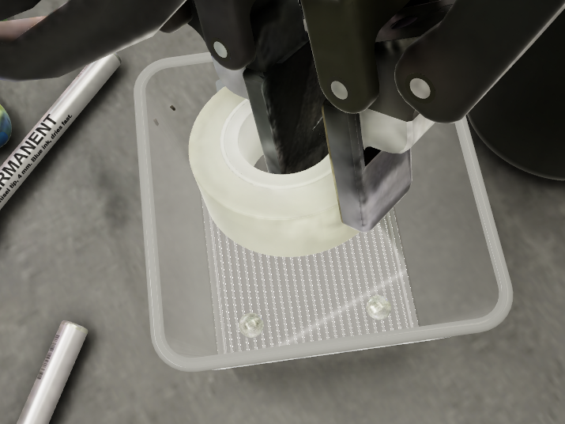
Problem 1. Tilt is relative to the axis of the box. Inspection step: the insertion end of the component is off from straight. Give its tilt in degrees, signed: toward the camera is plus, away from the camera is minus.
12°

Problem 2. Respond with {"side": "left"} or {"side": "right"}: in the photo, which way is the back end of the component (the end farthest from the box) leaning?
{"side": "left"}

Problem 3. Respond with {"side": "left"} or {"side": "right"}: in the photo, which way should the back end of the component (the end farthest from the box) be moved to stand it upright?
{"side": "right"}

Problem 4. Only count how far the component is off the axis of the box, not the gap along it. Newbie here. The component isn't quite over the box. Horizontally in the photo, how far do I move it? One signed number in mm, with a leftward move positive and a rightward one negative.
-3.2 mm

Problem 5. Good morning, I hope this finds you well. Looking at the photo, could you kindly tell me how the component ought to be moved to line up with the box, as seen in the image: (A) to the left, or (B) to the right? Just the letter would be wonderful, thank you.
B

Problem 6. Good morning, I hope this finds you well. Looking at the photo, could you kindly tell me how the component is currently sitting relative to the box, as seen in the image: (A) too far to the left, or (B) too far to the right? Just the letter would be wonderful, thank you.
A

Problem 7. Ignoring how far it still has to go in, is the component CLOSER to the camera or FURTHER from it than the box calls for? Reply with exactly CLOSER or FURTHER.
CLOSER
